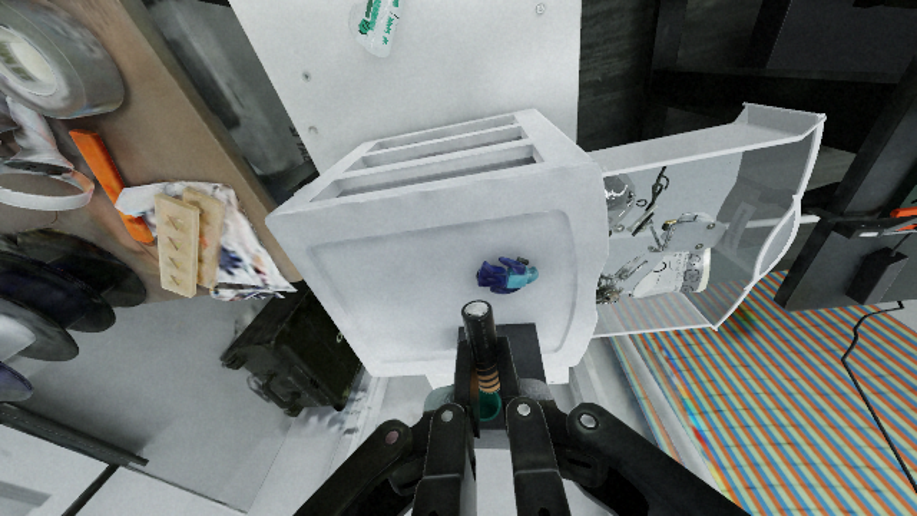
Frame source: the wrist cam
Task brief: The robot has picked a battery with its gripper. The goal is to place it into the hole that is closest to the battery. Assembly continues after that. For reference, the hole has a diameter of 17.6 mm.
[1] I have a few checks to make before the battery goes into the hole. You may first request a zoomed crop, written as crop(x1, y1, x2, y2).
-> crop(440, 290, 630, 480)
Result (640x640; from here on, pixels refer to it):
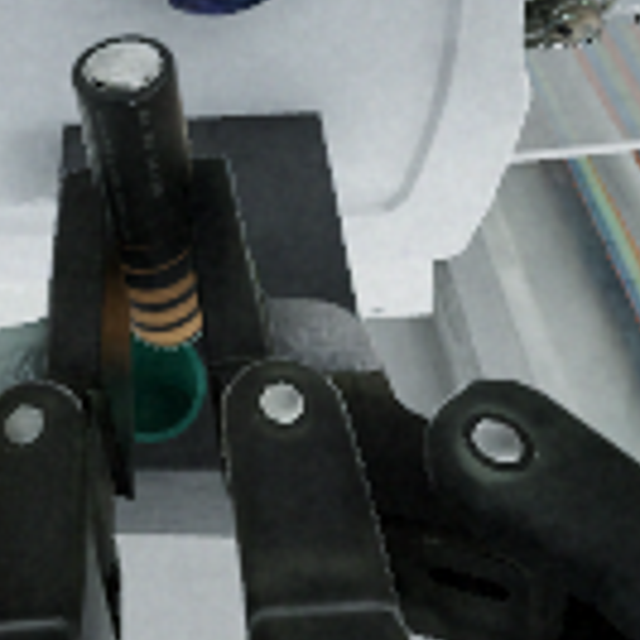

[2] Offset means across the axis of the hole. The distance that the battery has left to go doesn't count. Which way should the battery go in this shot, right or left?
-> It should go left.

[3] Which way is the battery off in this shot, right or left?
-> It's off to the right.

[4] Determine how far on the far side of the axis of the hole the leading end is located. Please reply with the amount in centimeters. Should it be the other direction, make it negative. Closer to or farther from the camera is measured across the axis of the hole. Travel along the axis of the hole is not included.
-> -0.44

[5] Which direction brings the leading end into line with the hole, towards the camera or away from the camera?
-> away

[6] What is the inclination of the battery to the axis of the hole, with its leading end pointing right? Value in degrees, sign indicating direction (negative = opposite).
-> 1

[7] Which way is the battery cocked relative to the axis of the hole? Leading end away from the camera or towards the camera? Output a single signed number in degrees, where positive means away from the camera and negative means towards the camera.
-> -8

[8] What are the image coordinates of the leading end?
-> (170, 315)

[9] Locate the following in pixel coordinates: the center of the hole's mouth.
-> (148, 381)

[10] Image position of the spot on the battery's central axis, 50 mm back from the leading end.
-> (122, 68)

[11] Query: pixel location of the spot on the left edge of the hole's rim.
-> (101, 390)

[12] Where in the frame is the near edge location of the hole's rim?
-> (158, 433)

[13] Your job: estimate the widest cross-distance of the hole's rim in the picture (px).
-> 100 px

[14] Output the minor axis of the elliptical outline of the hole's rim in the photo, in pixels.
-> 97 px

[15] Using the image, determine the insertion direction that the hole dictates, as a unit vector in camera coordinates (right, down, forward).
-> [0.16, 0.80, 0.58]

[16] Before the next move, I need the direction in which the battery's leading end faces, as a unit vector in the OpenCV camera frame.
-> [0.18, 0.87, 0.46]

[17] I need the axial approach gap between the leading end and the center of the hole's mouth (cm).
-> 2.87 cm

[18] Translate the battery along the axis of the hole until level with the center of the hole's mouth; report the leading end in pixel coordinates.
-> (185, 400)
